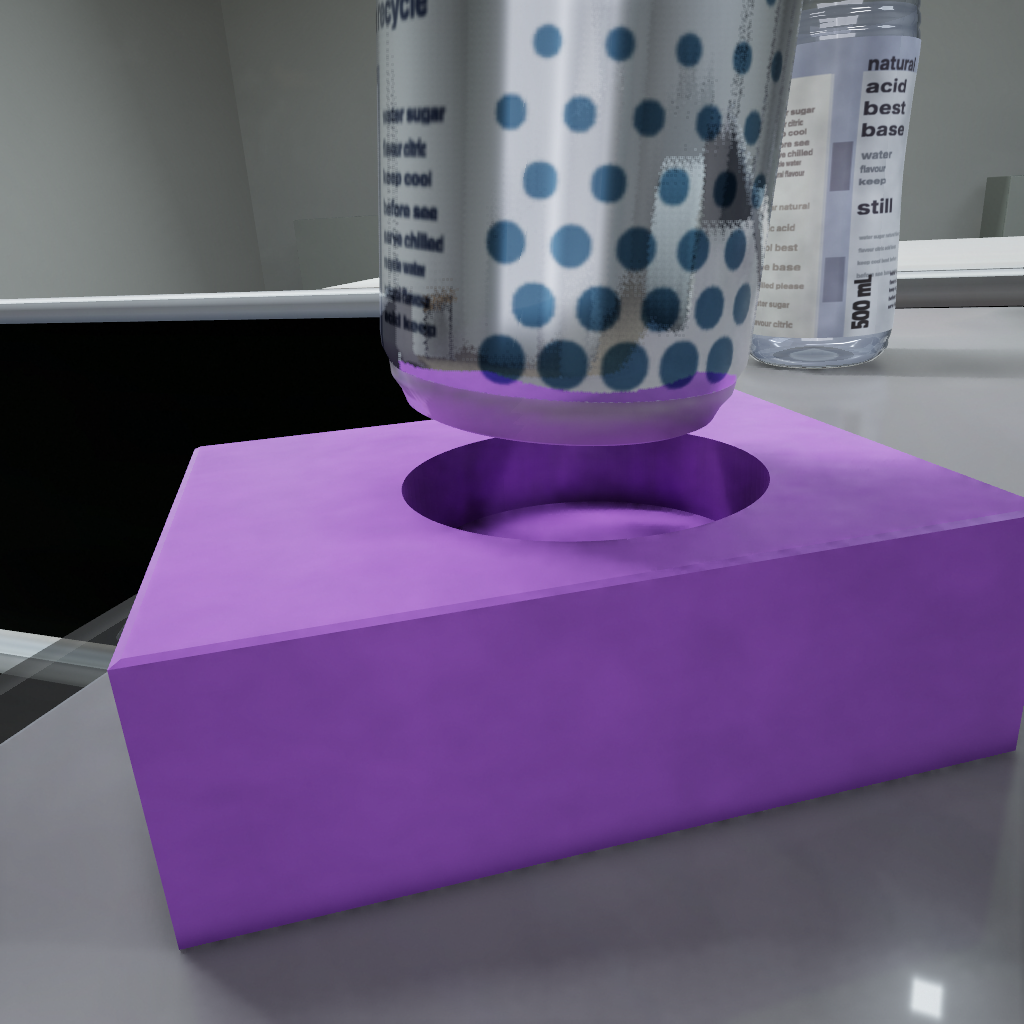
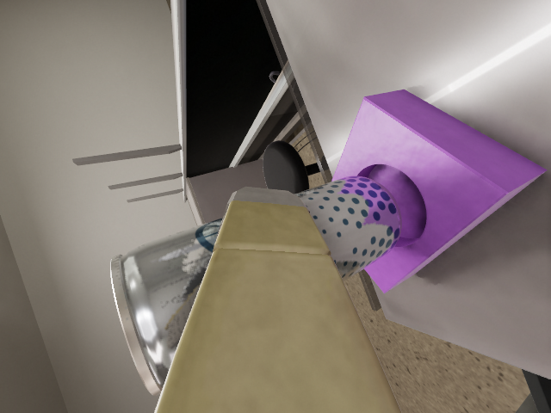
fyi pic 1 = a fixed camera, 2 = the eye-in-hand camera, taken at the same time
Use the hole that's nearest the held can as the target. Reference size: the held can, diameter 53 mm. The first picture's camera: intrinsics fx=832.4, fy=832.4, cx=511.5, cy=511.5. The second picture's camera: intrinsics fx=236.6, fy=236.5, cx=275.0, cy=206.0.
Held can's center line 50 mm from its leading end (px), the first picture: [584, 23]
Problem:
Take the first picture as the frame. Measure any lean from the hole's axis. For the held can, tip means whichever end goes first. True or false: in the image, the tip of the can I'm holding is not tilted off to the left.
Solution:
False
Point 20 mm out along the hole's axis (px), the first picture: [578, 342]
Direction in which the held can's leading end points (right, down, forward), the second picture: [0.83, -0.29, 0.48]
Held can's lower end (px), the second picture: [367, 213]
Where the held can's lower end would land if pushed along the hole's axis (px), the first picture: [561, 473]
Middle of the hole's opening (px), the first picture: [581, 473]
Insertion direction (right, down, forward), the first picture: [0.06, 0.94, 0.34]
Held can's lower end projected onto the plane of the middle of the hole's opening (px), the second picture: [379, 207]
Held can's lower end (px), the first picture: [558, 403]
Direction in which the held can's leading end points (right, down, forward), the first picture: [-0.05, 0.93, 0.37]
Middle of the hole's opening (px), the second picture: [383, 206]
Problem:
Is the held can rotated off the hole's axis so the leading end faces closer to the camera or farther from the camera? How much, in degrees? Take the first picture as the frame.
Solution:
Farther, 1 degree
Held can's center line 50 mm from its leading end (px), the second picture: [308, 241]
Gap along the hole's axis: 11 mm
